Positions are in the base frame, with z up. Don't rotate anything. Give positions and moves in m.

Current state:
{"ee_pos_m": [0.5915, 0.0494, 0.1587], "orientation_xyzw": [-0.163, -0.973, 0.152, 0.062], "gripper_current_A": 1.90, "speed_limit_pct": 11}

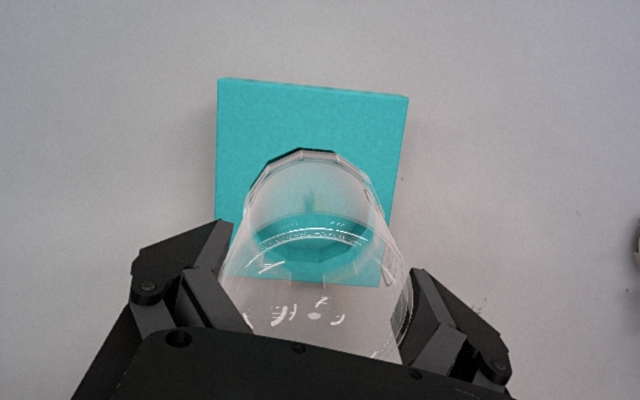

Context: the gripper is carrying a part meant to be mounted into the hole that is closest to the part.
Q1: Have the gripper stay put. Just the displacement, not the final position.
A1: [0.0000, 0.0000, 0.0000]
